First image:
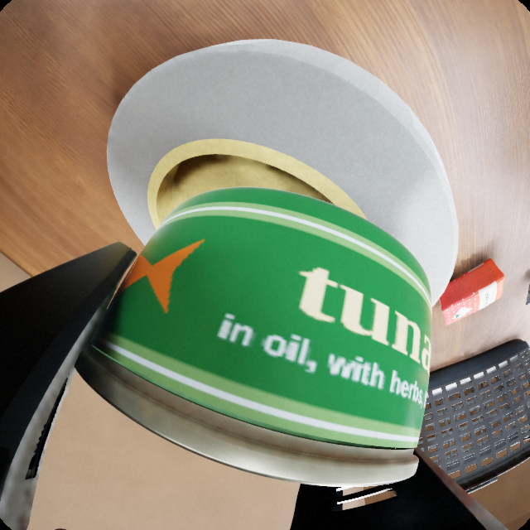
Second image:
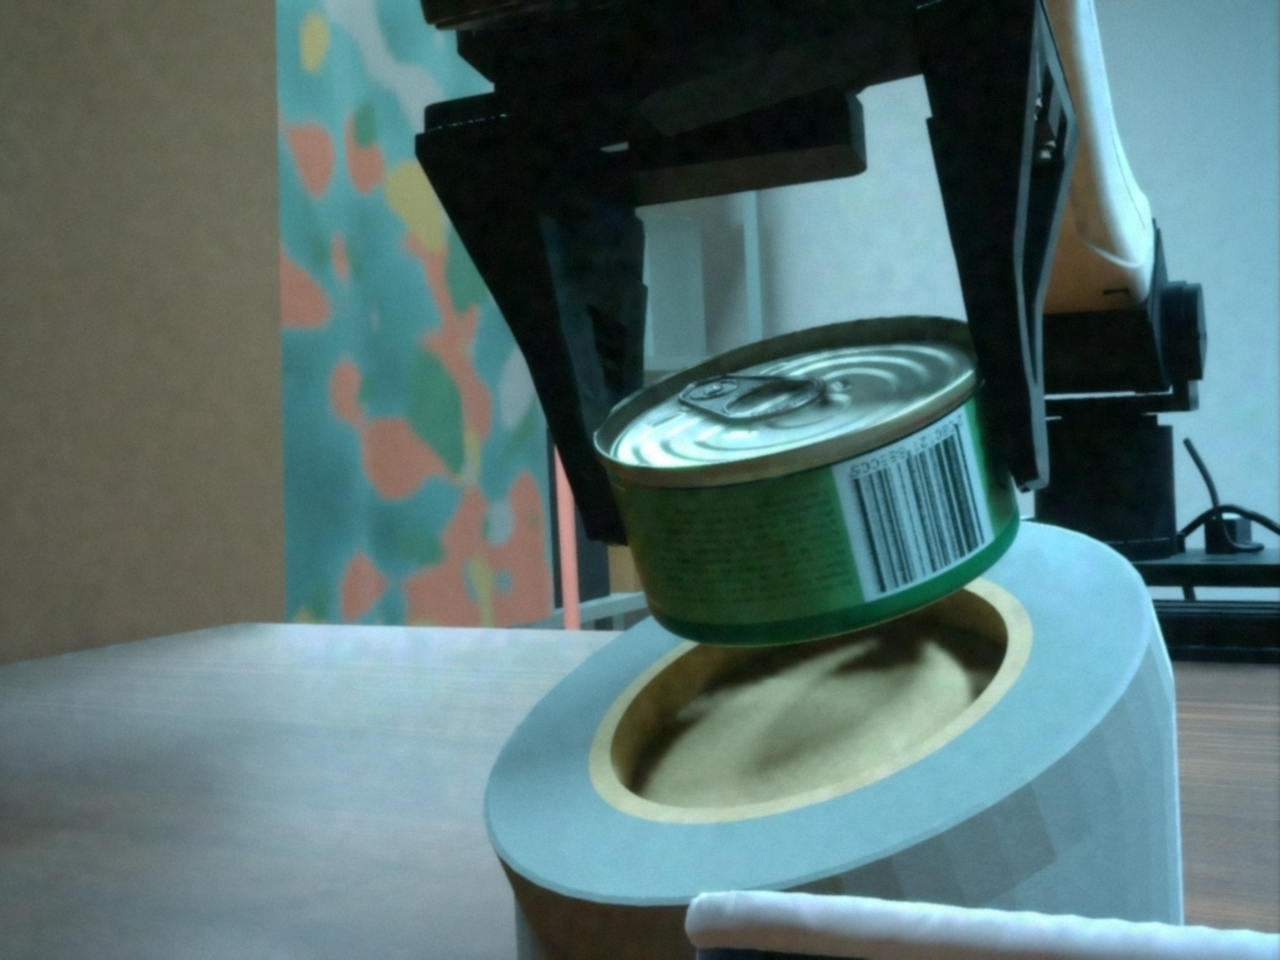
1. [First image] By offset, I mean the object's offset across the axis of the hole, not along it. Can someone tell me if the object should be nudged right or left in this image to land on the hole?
It should be nudged left.

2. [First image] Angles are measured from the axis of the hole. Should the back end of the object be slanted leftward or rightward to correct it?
It should be slanted leftward.

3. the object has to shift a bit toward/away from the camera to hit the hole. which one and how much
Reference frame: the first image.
away, 14 mm

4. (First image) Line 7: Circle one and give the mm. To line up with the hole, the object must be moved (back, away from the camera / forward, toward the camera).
Back, away from the camera, 14 mm
